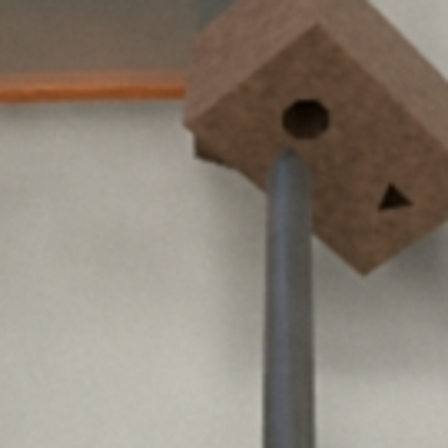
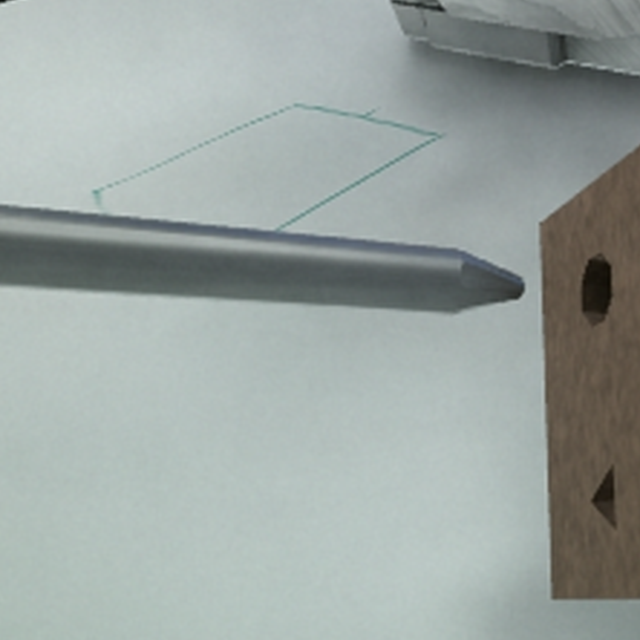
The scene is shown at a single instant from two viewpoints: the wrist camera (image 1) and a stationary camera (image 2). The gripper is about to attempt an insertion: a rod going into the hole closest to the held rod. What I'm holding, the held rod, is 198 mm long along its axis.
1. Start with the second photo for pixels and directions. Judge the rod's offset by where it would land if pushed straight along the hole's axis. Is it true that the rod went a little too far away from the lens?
Yes
